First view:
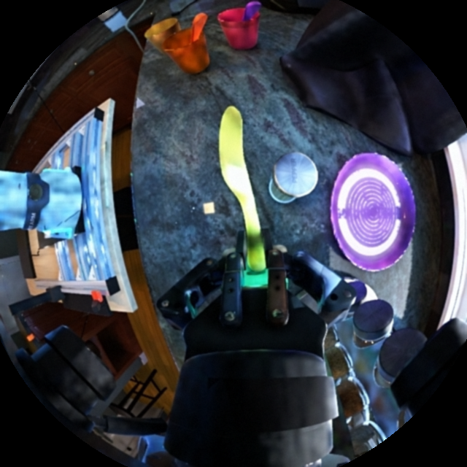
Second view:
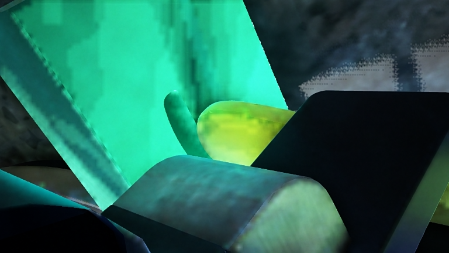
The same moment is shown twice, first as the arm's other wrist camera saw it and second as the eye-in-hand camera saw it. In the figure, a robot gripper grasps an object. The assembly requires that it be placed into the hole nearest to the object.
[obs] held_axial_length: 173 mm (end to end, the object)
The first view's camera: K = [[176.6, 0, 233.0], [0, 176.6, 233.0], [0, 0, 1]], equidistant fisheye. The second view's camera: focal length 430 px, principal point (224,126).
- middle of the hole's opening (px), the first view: (256,273)
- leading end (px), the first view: (258,270)
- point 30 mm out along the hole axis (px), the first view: (253,254)
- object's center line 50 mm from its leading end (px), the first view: (252,237)
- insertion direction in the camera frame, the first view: [0.17, 0.81, 0.56]
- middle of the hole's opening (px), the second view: (189,136)
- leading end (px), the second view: (207,140)
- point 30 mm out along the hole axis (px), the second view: (286,153)
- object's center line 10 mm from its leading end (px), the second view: (234,144)
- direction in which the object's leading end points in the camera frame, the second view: [-0.62, -0.07, 0.78]
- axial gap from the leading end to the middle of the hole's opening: 1.0 mm
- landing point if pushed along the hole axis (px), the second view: (205,139)
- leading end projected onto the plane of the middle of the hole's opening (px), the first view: (258,270)
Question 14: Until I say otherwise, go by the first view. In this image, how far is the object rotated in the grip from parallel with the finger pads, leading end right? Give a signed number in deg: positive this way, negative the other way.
4.2
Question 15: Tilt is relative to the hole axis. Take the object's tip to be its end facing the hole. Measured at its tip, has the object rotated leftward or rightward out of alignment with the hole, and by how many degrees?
Rightward, 2.5°
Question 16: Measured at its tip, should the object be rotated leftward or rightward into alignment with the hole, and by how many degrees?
Leftward, 2.5°
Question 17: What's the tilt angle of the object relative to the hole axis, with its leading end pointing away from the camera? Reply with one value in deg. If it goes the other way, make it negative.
0.8
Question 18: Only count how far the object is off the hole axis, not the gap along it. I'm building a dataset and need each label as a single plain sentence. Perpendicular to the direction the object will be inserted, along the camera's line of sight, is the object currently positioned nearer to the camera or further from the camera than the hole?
It is positioned further from the camera.
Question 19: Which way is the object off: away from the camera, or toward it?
away
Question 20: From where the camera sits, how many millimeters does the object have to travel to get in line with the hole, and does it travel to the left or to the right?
3.8 mm, to the left
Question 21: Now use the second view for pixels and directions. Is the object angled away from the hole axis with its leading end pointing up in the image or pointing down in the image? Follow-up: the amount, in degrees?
down, 1.0°
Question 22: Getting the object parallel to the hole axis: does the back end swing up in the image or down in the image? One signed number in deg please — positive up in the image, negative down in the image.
-1.0
